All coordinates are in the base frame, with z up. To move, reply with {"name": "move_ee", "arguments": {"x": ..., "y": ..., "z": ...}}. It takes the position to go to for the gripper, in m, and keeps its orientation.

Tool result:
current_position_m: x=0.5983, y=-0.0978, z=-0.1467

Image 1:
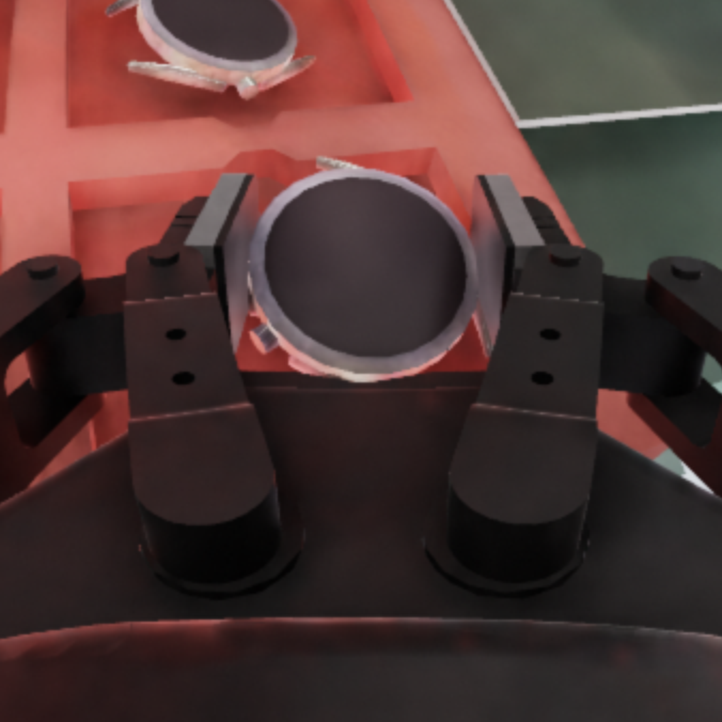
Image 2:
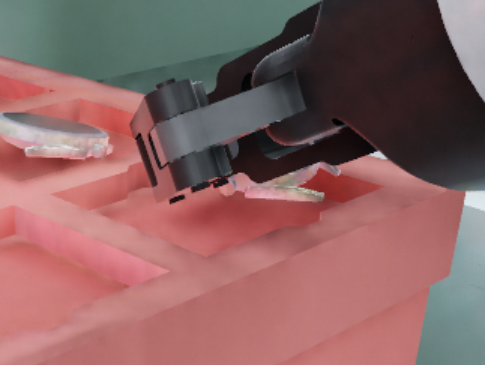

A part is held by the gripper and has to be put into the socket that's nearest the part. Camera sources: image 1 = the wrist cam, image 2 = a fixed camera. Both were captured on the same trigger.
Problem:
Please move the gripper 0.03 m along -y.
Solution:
{"name": "move_ee", "arguments": {"x": 0.5983, "y": -0.1278, "z": -0.1467}}
